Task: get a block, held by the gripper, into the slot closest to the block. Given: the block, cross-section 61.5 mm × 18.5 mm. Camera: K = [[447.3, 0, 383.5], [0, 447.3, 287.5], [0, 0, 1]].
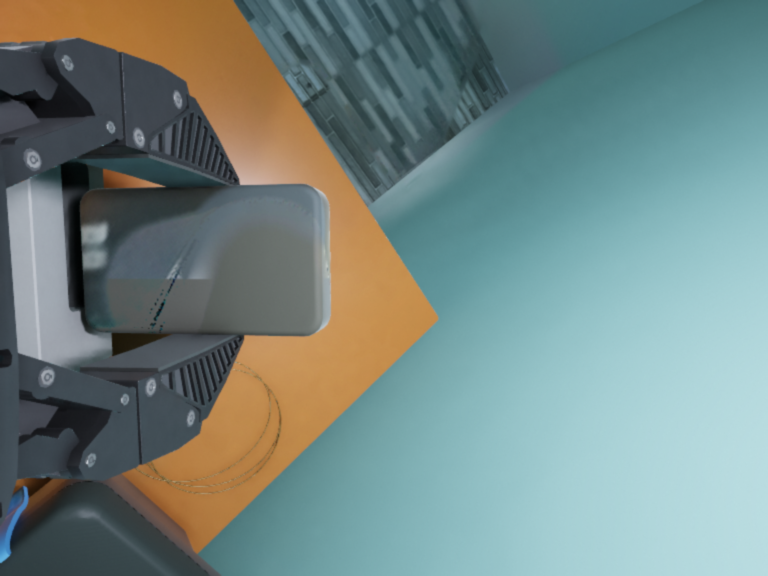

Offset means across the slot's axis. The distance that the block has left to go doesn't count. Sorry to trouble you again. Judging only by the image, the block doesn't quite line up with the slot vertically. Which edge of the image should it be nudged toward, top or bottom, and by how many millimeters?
Top, 11 mm
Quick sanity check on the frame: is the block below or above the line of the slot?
Below
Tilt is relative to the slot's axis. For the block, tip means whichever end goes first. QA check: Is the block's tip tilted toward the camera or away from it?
The tip is tilted 16° away from the camera.
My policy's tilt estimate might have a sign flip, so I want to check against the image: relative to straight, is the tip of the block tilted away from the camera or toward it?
The tip is tilted away from the camera.
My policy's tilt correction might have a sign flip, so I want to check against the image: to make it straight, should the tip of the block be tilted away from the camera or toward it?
The tip should be tilted toward the camera.
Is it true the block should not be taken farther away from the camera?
Yes
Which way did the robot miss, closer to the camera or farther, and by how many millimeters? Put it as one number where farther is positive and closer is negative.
+1 mm
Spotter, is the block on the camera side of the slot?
No
